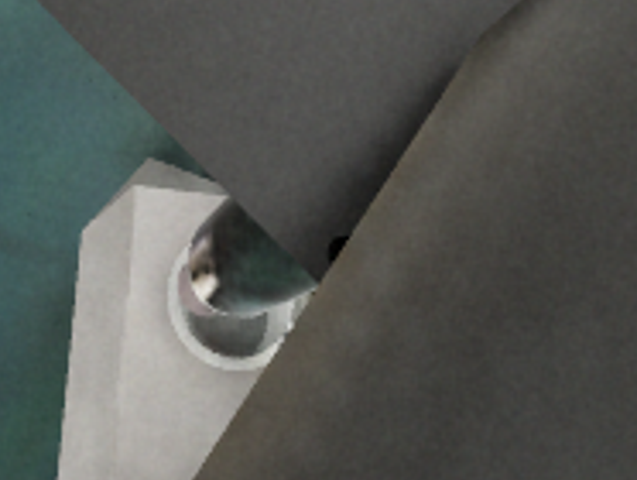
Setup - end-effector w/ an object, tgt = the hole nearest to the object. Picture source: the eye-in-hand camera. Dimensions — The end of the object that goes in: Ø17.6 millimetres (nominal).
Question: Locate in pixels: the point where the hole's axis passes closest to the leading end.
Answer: x=244, y=291

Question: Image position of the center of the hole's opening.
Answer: x=237, y=296

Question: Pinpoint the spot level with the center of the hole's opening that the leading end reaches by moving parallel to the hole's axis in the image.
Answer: x=192, y=294

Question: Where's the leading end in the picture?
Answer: x=200, y=289

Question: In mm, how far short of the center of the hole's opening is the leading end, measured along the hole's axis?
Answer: 3 mm
